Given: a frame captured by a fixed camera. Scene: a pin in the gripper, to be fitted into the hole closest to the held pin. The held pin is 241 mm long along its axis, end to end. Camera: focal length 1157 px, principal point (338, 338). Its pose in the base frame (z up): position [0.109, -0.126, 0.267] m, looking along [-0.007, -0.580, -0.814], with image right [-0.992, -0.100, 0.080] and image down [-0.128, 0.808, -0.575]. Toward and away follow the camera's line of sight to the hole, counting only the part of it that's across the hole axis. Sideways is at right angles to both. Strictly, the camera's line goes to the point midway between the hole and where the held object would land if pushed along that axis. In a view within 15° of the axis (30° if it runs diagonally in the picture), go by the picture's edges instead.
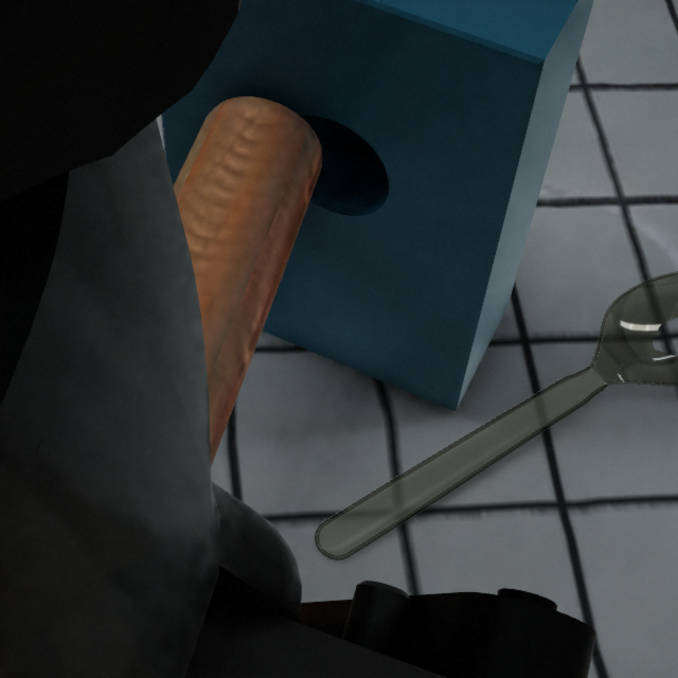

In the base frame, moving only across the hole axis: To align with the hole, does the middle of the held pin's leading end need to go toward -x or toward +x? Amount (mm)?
-x, 13.2 mm
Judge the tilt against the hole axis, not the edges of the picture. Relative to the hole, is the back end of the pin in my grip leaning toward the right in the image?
Yes
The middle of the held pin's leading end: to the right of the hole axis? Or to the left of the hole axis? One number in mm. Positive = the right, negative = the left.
-14.1
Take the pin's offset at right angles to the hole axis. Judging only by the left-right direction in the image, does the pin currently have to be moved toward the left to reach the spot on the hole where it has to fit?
No
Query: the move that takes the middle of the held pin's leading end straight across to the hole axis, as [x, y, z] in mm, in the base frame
[-13.2, 4.7, -2.7]
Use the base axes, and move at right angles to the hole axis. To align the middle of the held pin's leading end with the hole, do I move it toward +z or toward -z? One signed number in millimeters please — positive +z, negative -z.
-2.7
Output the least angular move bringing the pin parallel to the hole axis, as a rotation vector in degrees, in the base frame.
[2, -1, -10]
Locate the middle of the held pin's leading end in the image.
(265, 138)
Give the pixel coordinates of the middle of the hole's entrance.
(330, 167)
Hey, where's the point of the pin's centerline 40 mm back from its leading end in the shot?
(199, 289)
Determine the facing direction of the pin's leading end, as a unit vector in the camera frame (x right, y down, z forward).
[0.28, -0.80, 0.54]
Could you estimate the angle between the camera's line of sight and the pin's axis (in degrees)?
50°
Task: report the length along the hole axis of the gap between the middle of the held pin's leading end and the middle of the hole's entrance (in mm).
1.7 mm
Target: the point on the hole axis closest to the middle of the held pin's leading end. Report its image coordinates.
(326, 172)
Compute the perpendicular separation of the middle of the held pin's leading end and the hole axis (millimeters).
14.3 mm
